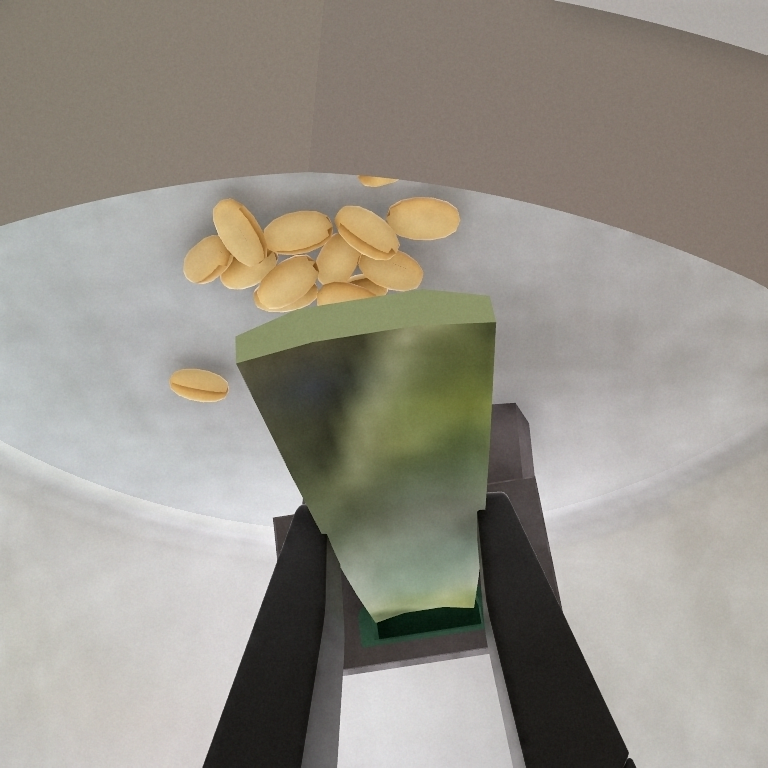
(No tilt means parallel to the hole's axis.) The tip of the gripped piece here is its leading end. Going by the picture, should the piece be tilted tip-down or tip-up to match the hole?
tip-up
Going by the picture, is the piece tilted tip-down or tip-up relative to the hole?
tip-down
